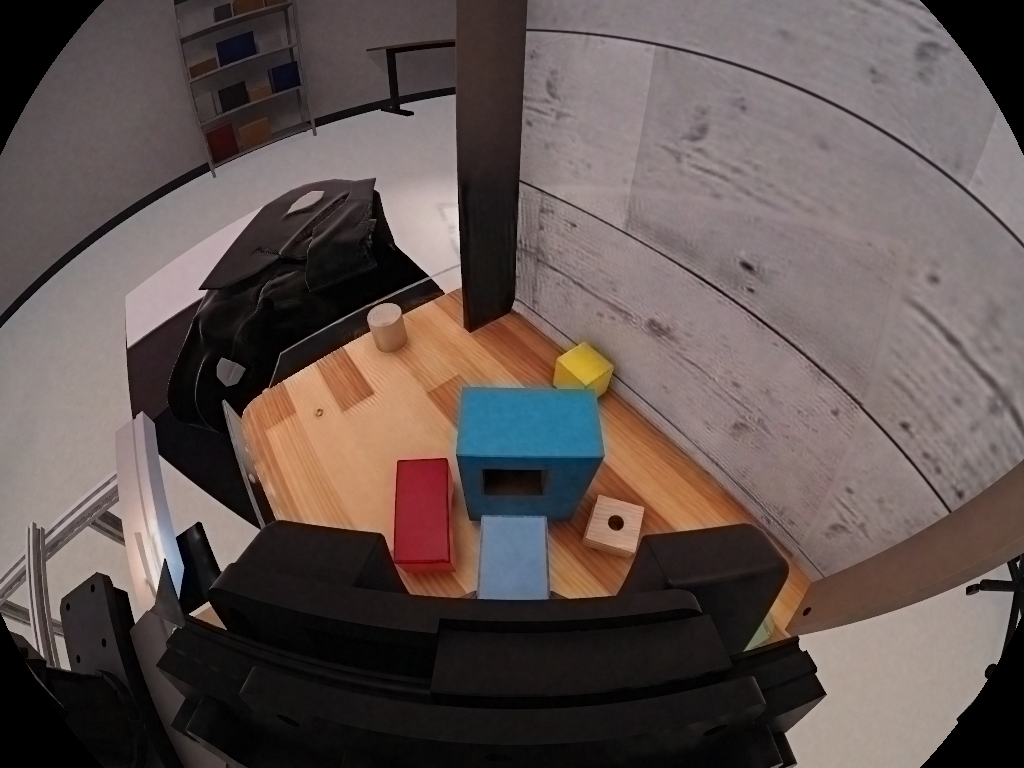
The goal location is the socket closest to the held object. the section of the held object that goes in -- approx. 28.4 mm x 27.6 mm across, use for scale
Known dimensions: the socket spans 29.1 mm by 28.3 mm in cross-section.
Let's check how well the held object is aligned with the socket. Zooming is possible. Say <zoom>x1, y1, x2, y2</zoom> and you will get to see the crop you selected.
<zoom>380, 420, 620, 660</zoom>
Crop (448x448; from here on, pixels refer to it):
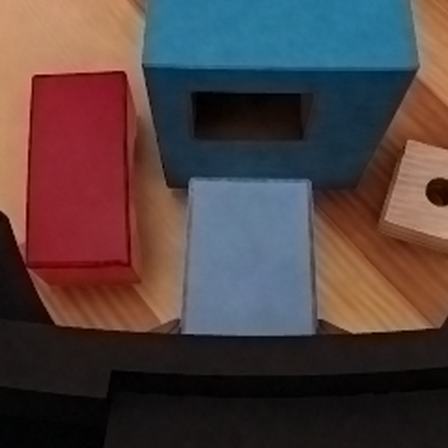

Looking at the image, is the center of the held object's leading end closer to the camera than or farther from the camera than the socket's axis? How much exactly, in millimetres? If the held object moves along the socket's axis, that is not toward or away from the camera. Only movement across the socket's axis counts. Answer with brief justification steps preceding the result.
Leading end at (249, 205), socket at (250, 118)
Gap along the axis ≈ 20.4 mm
Pushed straight in, it lands at (249, 128)
Its miss has a component of 10.5 px farther from the camera
Scale that way ≈ 1.56 px/mm
Offset = 10.5 / 1.56 = 6.7 mm
=> Farther, 6.7 mm

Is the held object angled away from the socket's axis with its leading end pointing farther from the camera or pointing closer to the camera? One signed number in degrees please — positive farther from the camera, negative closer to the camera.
13

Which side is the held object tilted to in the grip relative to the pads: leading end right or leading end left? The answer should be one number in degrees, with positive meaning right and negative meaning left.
0
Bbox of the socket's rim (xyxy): [190, 91, 315, 140]
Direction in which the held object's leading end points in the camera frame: [0.01, -0.63, 0.77]
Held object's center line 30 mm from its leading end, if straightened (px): (249, 326)
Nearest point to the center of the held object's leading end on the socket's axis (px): (250, 197)
